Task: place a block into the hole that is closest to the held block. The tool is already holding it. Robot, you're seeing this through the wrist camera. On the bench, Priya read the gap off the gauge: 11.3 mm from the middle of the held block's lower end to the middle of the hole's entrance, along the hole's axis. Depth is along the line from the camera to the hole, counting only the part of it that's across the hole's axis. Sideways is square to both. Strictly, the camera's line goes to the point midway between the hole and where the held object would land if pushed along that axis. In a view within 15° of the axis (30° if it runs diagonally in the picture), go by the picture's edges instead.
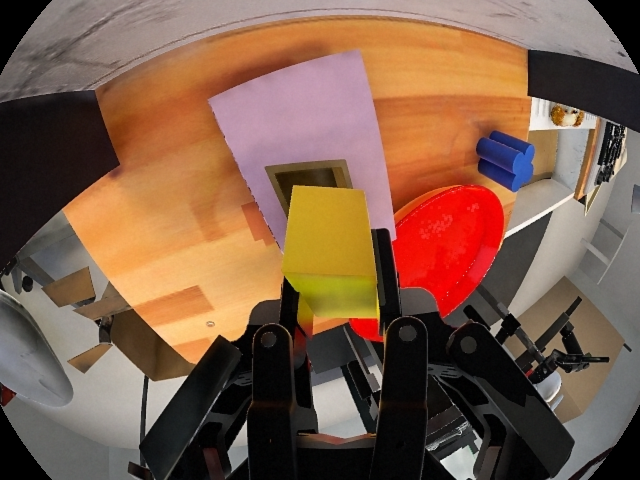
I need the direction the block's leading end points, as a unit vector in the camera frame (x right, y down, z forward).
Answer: [0.02, -0.79, 0.62]

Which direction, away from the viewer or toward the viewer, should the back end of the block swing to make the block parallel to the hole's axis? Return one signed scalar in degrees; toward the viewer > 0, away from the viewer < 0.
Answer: 5

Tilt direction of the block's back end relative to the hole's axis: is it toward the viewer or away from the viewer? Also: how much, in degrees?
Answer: away, 5°

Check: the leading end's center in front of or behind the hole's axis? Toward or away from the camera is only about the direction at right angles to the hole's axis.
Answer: behind

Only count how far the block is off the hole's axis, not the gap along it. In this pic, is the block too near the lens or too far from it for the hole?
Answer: Too far

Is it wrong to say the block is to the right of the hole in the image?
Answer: No

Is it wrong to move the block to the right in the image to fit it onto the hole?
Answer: Yes

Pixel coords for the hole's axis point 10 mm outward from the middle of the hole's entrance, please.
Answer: (328, 216)

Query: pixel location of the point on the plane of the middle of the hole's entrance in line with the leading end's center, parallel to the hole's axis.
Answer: (330, 207)

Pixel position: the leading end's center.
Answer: (338, 219)

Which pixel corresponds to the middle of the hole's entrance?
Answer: (321, 206)

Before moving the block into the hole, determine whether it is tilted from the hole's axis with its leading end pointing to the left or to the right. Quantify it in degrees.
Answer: right, 24°

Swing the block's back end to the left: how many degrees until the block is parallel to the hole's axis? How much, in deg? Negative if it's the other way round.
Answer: -24
